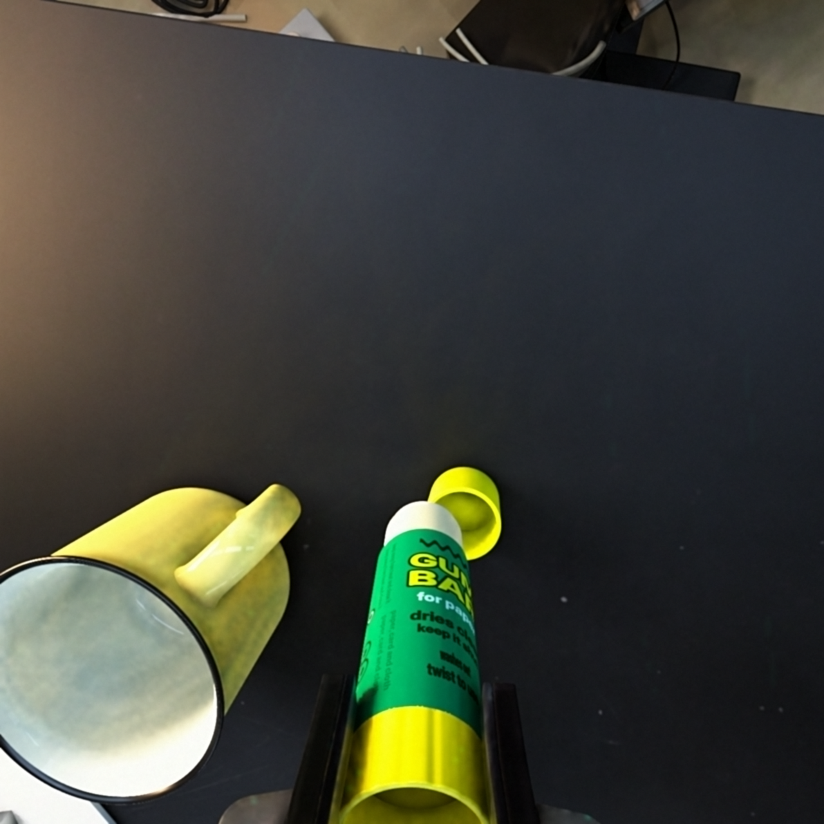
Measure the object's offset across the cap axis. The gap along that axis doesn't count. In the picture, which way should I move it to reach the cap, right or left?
right

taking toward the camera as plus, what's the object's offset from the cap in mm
+2 mm

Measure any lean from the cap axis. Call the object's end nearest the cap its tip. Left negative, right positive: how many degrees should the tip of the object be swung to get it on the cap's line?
6.3°

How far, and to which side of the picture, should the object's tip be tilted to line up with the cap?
6.3° to the right

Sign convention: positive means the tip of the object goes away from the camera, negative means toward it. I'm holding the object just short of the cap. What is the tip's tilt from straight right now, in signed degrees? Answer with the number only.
-5.5
